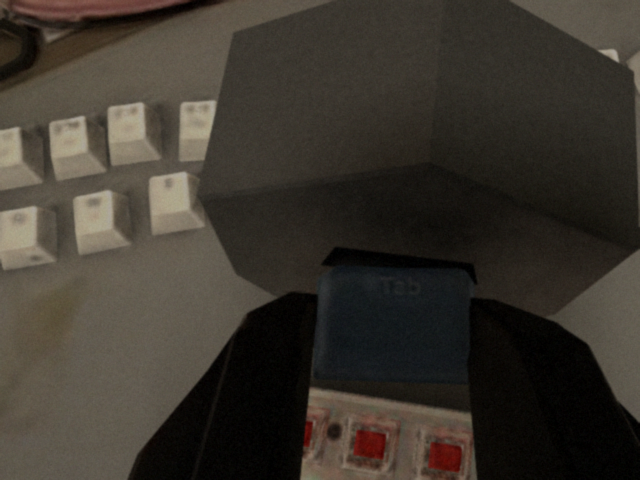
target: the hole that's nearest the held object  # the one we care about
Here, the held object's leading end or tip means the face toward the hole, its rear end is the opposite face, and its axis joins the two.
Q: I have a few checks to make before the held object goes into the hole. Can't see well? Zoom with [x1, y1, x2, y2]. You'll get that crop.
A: [250, 80, 640, 470]
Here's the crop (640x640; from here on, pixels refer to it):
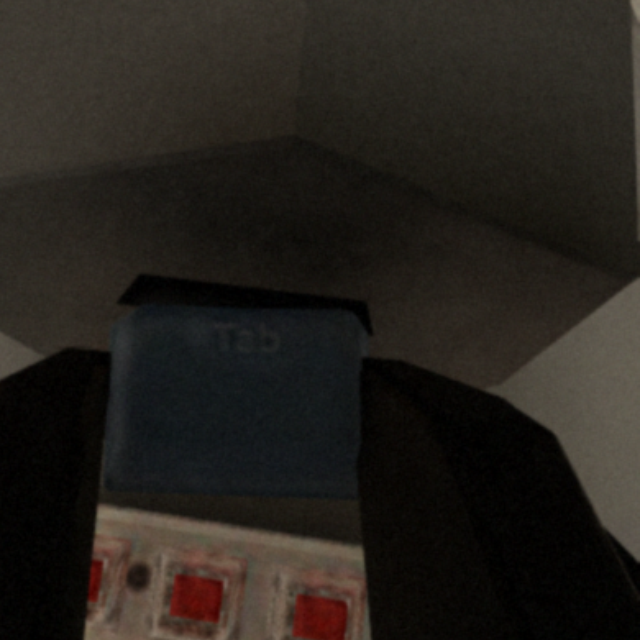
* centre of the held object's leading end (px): (241, 313)
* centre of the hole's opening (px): (247, 304)
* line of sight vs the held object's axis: 71.8°
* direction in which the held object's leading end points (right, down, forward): [0.04, -0.93, 0.36]
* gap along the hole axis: 3.2 mm
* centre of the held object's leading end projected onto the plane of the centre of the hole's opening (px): (244, 284)
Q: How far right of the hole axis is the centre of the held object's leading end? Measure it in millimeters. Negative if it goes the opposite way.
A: -0.5
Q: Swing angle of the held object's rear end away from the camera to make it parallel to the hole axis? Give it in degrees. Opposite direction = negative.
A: 0.0
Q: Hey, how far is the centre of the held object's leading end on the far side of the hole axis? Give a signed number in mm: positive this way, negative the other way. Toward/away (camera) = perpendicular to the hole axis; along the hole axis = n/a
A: -6.5
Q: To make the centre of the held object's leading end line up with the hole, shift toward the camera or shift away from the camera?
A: away
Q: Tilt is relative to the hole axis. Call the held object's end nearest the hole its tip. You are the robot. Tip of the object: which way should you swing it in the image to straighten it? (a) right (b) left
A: a
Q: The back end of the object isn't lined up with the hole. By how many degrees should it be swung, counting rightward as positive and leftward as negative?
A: -5.8°
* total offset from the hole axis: 6.5 mm
